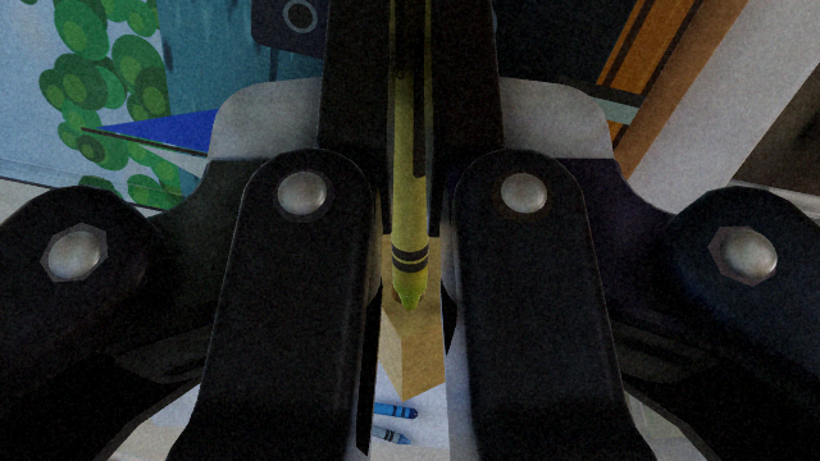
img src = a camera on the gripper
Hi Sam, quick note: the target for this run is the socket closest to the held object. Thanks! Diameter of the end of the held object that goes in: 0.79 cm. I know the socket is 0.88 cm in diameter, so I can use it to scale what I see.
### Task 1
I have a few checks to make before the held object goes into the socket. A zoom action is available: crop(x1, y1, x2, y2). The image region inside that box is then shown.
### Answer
crop(320, 200, 520, 400)
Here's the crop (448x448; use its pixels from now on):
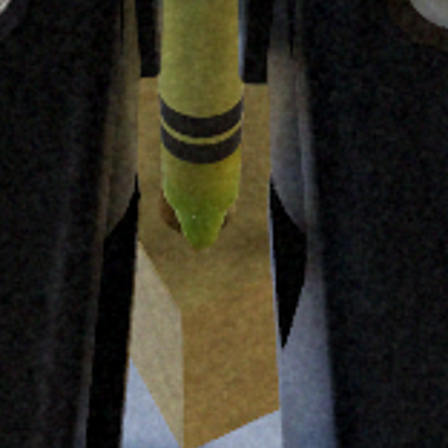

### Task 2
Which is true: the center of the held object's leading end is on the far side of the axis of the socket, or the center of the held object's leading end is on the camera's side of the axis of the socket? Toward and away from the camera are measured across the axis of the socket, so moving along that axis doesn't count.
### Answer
Camera's side

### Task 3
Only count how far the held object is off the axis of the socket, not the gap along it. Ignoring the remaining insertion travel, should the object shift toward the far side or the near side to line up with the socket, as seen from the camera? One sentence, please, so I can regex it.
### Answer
It should shift toward the far side.

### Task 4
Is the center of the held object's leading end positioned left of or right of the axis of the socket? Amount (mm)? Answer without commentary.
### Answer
0 mm
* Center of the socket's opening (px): [196, 205]
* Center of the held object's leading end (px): [201, 241]
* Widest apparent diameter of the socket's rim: 77 px
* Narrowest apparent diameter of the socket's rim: 59 px
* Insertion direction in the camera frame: [0.00, 0.72, 0.70]
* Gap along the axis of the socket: 2 mm
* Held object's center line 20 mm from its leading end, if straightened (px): [201, 114]
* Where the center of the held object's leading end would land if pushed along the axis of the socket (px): [200, 254]
